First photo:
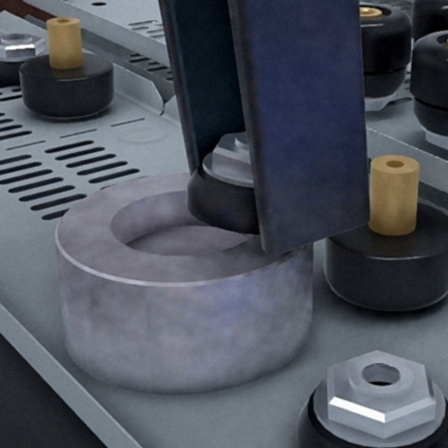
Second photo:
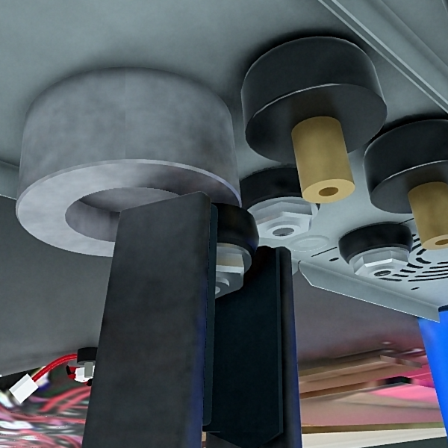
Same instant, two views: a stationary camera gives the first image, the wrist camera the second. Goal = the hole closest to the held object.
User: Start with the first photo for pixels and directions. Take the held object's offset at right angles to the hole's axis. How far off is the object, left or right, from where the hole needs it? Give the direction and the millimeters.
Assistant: 15 mm right
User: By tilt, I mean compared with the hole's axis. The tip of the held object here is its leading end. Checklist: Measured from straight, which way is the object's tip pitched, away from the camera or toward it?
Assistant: The tip is pitched 3.5° toward the camera.
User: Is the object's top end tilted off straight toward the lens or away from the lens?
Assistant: Away from the lens, 3.5 degrees.
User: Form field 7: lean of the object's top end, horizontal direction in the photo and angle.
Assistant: Right, 4.8°
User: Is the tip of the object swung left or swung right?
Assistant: It's swung left.
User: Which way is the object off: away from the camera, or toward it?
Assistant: toward
